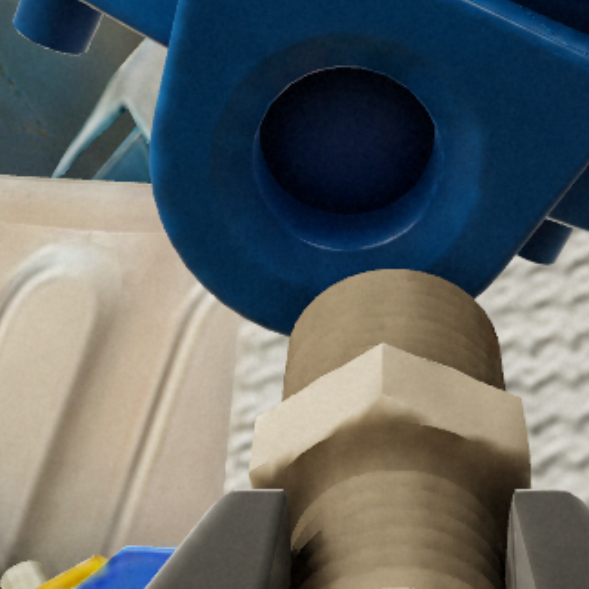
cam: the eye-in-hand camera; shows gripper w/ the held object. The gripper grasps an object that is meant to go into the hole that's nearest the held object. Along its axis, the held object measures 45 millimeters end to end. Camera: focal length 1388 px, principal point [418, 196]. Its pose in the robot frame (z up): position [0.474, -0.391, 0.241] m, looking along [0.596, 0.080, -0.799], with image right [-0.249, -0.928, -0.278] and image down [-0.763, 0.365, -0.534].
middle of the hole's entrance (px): [347, 167]
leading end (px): [393, 356]
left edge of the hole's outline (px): [224, 170]
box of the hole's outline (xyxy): [224, 48, 468, 281]
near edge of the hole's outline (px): [344, 47]
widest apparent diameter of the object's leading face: 213 px
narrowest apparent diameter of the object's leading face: 179 px
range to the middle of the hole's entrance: 9.9 cm
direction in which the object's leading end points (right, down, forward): [-0.02, -0.44, 0.90]
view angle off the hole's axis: 17.0 deg
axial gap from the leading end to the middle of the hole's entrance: 14.5 mm
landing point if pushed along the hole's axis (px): [389, 272]
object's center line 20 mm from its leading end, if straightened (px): [403, 528]

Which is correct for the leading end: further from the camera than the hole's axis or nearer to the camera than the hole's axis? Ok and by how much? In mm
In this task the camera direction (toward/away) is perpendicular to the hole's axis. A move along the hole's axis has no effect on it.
further, 8.0 mm

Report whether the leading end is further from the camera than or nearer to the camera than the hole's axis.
further

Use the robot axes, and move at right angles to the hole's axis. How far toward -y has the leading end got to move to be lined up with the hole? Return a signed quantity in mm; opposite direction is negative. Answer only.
0.3

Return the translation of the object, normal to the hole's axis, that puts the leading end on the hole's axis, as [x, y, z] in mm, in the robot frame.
[4.9, -0.3, 6.9]

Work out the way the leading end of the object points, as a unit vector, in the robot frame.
[0.88, -0.07, -0.48]

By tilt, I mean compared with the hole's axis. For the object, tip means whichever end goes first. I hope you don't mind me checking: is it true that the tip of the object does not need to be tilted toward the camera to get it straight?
Yes

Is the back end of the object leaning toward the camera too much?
No

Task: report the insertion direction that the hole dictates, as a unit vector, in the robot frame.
[0.81, 0.00, -0.58]

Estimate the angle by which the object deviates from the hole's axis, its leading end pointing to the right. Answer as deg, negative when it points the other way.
1.2
